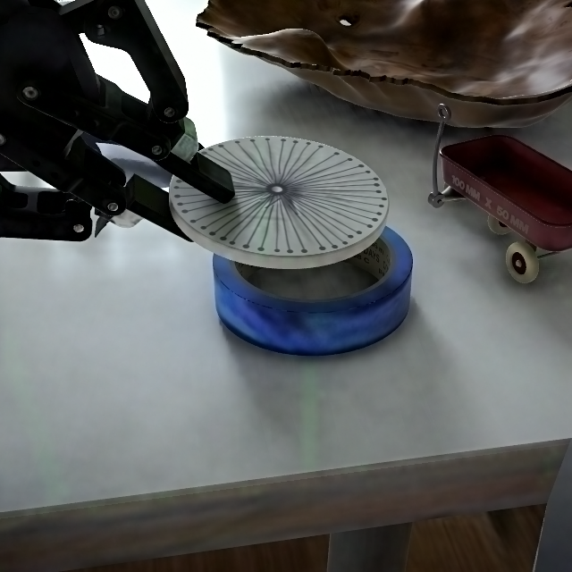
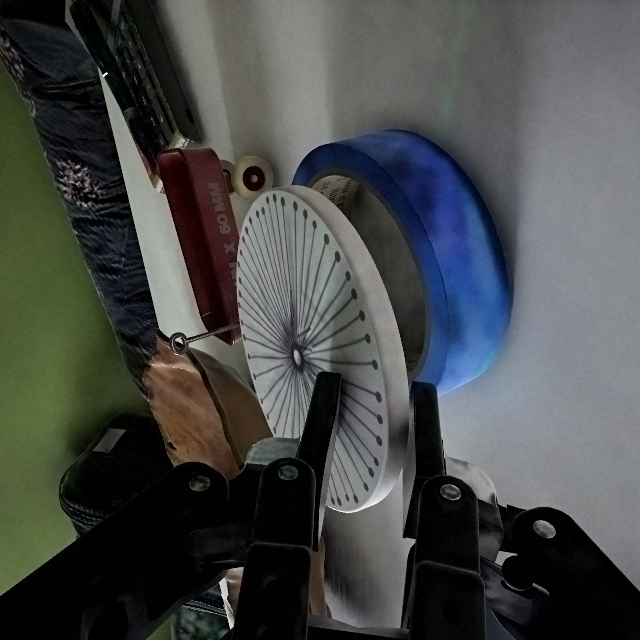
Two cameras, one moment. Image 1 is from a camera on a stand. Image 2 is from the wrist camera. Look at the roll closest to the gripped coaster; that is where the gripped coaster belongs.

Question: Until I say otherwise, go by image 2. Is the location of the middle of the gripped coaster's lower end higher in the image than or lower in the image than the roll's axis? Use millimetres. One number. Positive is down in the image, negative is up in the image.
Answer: 15.8
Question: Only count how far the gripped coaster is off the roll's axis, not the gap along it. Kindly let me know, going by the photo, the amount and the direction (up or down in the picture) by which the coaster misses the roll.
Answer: Down, 15.8 mm
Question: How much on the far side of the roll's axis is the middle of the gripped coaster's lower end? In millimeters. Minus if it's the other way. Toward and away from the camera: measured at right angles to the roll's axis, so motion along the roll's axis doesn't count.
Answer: -6.5
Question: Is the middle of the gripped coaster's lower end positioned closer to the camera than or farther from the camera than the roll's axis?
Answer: closer
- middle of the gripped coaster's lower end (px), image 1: (278, 204)
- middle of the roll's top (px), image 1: (312, 255)
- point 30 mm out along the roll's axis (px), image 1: (312, 200)
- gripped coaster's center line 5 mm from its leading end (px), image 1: (279, 195)
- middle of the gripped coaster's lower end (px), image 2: (317, 347)
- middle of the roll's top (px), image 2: (354, 282)
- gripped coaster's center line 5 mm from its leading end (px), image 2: (303, 350)
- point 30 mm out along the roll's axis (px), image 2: (279, 309)
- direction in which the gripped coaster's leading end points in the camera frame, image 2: [0.88, -0.21, 0.43]
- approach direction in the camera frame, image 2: [0.85, -0.33, 0.42]
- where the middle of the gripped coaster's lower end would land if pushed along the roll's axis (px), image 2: (379, 321)
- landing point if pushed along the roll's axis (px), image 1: (279, 249)
